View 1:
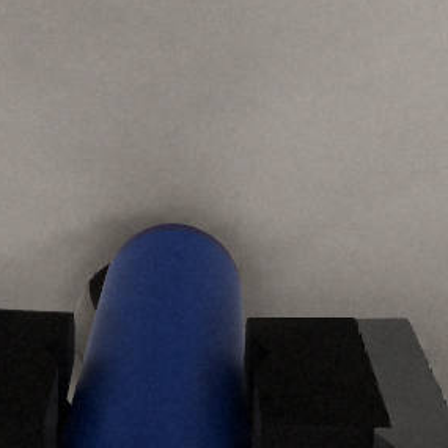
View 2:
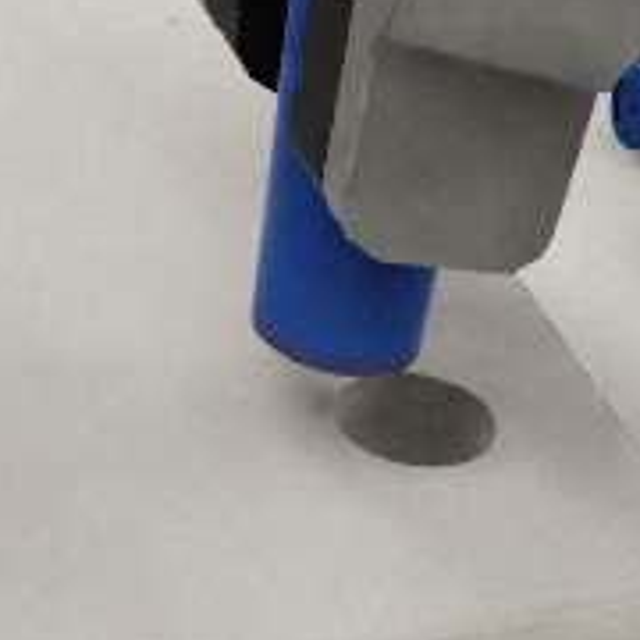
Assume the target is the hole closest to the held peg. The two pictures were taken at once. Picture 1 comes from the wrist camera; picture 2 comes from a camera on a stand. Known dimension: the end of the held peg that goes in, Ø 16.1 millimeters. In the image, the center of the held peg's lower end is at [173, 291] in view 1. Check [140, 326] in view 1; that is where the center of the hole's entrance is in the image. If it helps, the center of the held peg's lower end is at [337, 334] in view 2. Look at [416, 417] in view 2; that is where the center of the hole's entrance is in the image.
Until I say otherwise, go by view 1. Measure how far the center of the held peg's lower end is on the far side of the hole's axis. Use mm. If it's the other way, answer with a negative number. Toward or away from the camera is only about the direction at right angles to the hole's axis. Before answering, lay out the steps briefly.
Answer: View 1: leading end at [173, 291], hole at [140, 326]
View 2: leading end at [337, 334], hole at [416, 417]
Let g be the gap along the axis, d the offset away from view 1's camera, and s the offset to the right in view 1
s ≈ 3.3 mm
In view 1 it looks -4.2 mm out along the axis: 0.4 g + 0.92 d - 0.03 s = -4.2
In view 2 it looks 7.0 mm out along the axis: 0.81 g + 0.16 d + 0.57 s = 7.0
Solving: g = 7.9 mm, d = -7.9 mm
Answer: -7.9
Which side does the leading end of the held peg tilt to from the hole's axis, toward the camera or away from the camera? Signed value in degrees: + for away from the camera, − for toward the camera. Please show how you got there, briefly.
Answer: If it were straight, the held peg would be seen about 22° from end-on
It's seen about 25° from end-on
Its back end leans 25 - 22 = 3° away from the camera, so its leading end points toward the camera
Answer: -3
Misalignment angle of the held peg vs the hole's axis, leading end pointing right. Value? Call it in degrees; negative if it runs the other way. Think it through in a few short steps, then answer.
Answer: Leading end at [173, 291]
20 mm back along its center line: [163, 393]
If it were straight, that would be at [162, 378]
The difference has a component of 2.6 px right
At about 10.67 px/mm, that's 2.6 / 10.67 = 0.2 mm
Its back end leans asin(0.2 / 20) = 1° that way, so its leading end points left
Answer: -1
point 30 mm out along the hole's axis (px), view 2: [451, 162]
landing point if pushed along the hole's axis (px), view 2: [332, 397]
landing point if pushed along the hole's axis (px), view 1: [176, 265]
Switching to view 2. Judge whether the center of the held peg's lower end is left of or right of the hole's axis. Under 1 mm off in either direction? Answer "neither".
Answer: left
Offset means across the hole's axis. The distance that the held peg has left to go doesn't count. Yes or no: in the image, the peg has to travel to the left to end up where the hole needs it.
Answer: No
